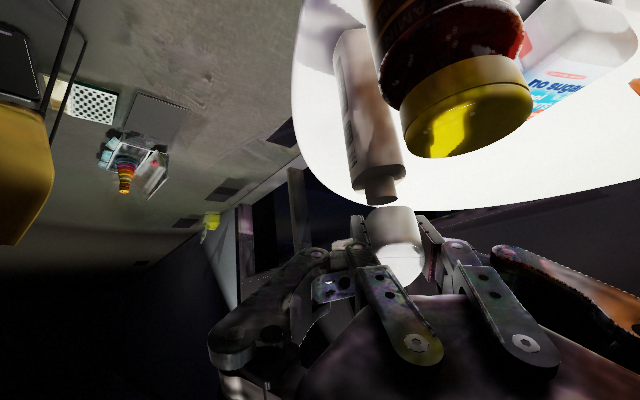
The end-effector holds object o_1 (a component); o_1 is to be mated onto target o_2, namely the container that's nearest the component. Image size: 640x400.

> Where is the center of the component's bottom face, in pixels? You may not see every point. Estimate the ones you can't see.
(388, 232)

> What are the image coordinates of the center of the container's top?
(382, 201)

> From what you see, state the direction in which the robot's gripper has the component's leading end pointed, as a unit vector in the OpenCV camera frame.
[0.01, -0.71, 0.70]

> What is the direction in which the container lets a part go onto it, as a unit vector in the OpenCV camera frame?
[-0.12, -0.94, 0.31]

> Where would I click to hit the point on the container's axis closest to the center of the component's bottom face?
(388, 232)

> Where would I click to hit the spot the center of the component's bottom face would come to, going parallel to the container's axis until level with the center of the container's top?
(382, 202)

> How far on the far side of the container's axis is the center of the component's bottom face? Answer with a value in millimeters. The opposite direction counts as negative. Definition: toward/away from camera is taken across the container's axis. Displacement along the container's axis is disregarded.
1.9

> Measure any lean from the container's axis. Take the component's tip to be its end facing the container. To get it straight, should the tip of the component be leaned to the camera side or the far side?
Lean it 27° to the camera side.

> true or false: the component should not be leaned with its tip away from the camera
true

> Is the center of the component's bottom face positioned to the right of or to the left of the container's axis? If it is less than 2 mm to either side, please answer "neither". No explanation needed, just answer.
neither
